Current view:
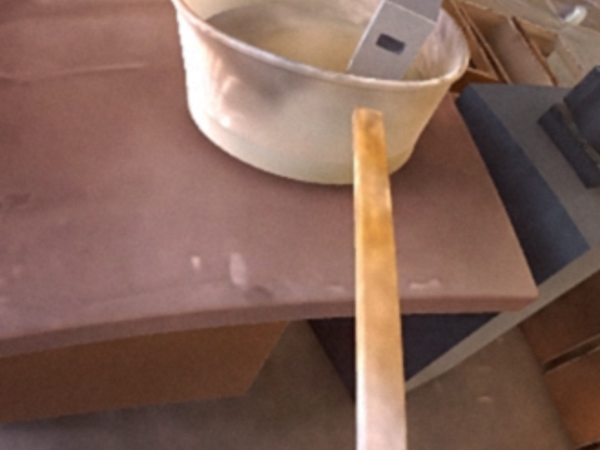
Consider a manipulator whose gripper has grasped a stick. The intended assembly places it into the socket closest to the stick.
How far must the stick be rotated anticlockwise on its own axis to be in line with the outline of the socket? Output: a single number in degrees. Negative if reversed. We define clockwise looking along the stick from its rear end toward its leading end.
-4

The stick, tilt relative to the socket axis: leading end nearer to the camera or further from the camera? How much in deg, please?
8° further

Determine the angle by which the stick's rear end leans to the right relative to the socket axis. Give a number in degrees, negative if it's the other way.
10

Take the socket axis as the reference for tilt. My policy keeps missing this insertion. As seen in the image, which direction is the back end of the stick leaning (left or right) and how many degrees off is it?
Right, 10 degrees
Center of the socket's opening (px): (391, 44)
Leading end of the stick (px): (367, 113)
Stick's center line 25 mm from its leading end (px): (369, 149)
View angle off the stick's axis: 30°
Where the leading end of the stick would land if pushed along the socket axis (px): (391, 44)
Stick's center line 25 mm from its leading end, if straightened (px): (353, 154)
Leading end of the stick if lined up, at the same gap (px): (367, 113)
